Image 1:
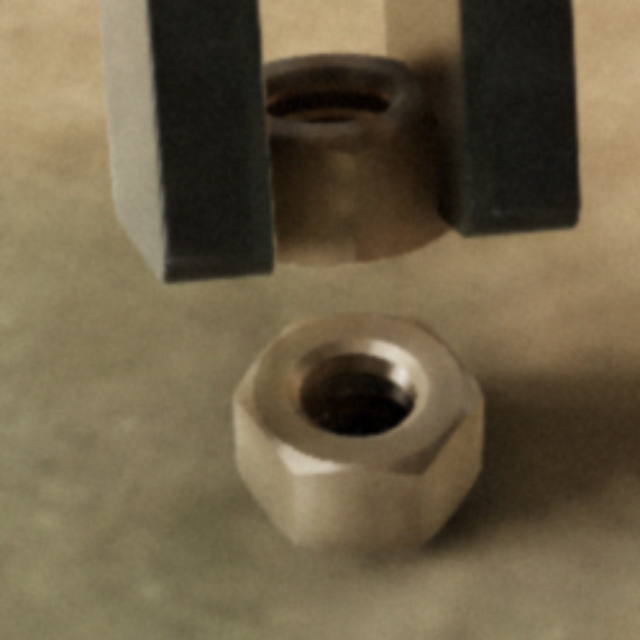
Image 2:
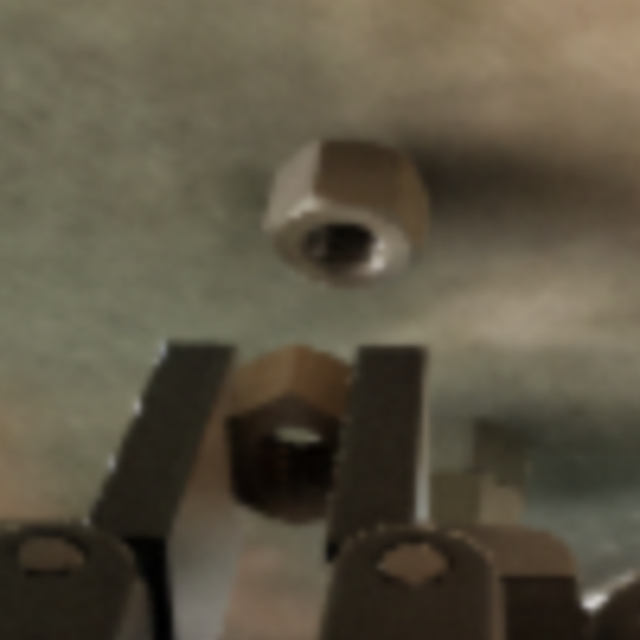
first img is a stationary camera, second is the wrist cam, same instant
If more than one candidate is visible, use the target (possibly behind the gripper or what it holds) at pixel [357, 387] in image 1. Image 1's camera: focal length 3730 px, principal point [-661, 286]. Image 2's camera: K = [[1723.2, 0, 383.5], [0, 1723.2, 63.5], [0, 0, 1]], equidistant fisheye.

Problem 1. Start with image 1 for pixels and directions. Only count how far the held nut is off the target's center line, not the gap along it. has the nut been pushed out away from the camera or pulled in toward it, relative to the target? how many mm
pulled in toward the camera, 2 mm

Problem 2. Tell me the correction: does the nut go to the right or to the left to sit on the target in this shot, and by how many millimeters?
To the right, 2 millimeters

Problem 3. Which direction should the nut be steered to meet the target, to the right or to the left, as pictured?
It should be steered to the right.

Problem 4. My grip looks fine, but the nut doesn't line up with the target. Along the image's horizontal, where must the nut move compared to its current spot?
To the right of it.

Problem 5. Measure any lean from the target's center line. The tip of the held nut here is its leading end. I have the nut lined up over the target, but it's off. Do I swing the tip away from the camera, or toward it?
Away from the camera.
